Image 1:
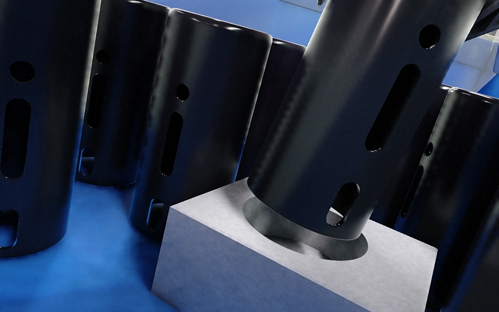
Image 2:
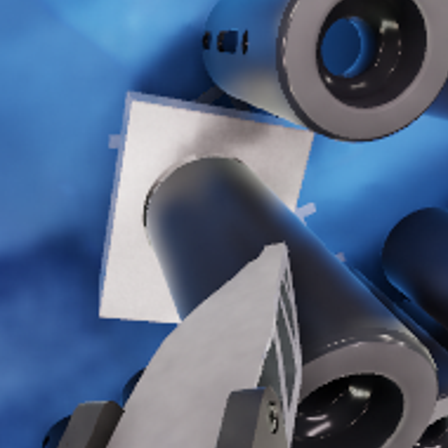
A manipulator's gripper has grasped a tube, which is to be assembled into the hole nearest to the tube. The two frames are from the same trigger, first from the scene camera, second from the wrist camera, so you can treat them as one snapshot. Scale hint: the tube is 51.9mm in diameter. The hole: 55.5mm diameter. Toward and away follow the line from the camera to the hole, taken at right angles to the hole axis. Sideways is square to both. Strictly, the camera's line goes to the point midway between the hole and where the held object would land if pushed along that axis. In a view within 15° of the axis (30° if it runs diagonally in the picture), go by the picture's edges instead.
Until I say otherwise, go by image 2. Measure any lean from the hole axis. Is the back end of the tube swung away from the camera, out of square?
Yes

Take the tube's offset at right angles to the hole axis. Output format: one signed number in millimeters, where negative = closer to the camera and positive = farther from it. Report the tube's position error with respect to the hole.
-3
